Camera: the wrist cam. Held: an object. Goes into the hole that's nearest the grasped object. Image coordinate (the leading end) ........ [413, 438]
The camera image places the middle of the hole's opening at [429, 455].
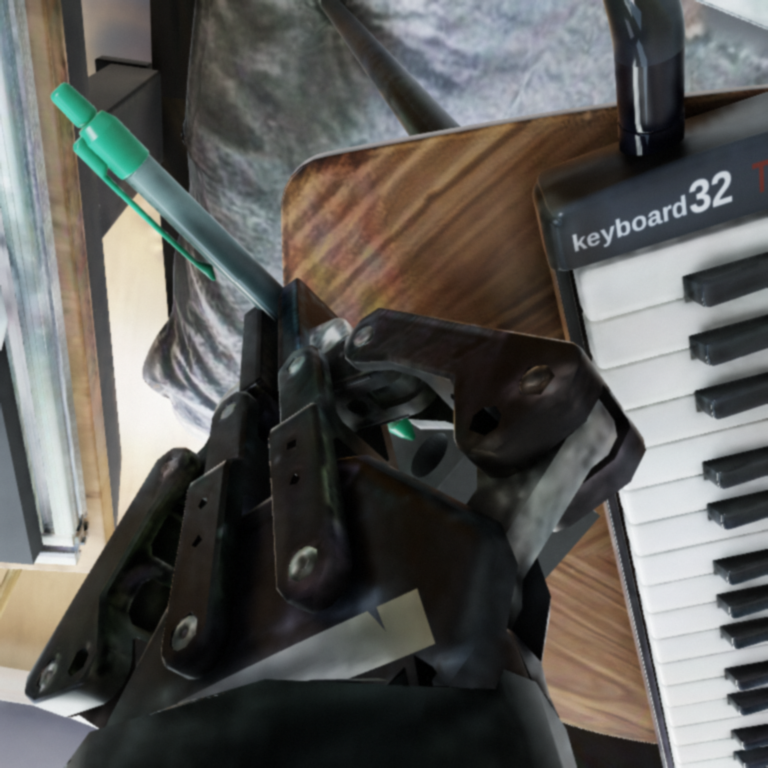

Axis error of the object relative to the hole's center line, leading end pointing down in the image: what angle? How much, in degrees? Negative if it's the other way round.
6

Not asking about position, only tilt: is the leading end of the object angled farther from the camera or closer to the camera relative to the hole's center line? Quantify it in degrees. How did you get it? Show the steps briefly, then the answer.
If it were straight, the object would be seen about 63° from end-on
It's seen about 51° from end-on
Its tail end leans 63 - 51 = 12° closer to the camera, so its leading end points farther from the camera
Final answer: farther, 12°

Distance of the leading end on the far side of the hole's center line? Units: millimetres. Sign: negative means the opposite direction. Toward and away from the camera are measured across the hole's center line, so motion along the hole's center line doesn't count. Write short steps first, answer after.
Leading end at [413, 438], hole at [429, 455]
Gap along the axis ≈ 3.2 mm
Pushed straight in, it lands at [420, 443]
Its miss has a component of 14.1 px farther from the camera
Scale that way ≈ 1.46 px/mm
Offset = 14.1 / 1.46 = 9.7 mm
Final answer: 9.7

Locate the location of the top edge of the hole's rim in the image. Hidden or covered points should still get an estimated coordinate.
[444, 434]

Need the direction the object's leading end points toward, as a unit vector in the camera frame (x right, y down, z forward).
[0.58, 0.59, 0.55]
